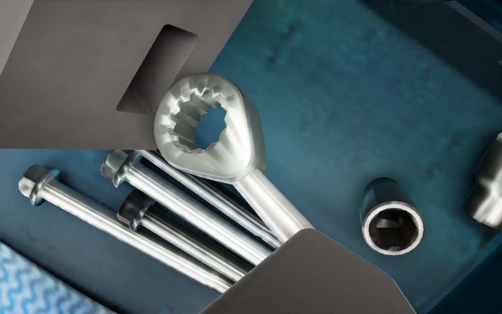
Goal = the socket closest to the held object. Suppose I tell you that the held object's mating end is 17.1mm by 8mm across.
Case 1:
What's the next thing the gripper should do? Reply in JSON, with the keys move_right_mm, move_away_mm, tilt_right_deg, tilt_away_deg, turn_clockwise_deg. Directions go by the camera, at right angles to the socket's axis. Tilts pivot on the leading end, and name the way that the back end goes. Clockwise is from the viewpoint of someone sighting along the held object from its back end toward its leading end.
{"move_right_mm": -0.1, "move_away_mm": -0.1, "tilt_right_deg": 0, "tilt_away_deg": 0, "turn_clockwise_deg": -16}
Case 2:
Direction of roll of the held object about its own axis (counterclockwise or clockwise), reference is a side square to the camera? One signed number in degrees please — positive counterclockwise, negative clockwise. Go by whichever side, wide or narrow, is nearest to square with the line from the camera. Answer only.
9
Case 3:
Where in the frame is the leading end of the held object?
(179, 95)
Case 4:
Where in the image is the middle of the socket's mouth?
(158, 73)
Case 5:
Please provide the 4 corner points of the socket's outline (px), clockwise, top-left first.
(165, 22), (201, 36), (152, 114), (114, 110)
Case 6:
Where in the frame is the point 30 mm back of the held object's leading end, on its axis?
(292, 218)
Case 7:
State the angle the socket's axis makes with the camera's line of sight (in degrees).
51 deg
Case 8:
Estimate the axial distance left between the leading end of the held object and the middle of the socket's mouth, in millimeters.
6.8 mm
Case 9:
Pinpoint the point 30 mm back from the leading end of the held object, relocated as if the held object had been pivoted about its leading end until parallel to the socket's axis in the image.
(292, 217)
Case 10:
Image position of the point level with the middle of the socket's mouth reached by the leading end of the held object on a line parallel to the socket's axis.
(158, 72)
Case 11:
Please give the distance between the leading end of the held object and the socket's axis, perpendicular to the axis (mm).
0.1 mm
